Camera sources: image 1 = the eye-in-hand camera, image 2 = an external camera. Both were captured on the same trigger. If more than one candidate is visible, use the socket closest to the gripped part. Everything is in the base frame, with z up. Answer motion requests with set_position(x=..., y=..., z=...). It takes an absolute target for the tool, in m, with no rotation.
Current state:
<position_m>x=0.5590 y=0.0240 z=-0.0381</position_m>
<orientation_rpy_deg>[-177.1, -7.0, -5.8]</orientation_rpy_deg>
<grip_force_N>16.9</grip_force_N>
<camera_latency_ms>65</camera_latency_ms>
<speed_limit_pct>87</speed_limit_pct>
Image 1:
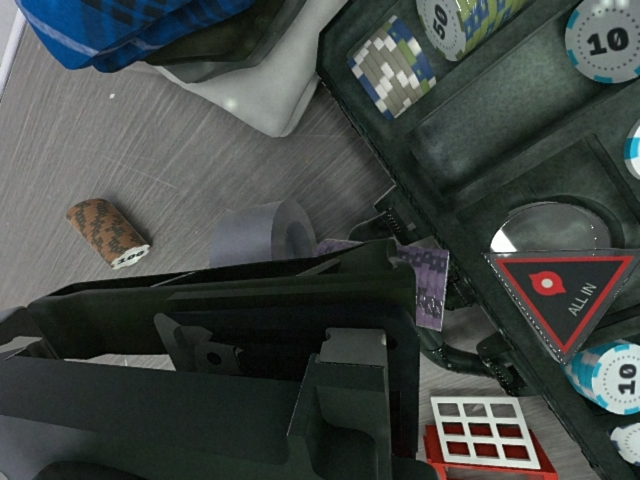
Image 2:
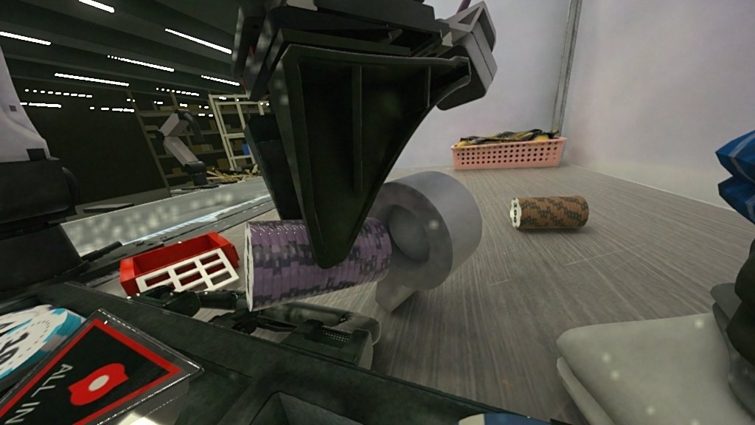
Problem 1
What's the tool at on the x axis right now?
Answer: 0.5590 m
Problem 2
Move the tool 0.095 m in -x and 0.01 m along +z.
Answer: set_position(x=0.4640, y=0.0240, z=-0.0281)
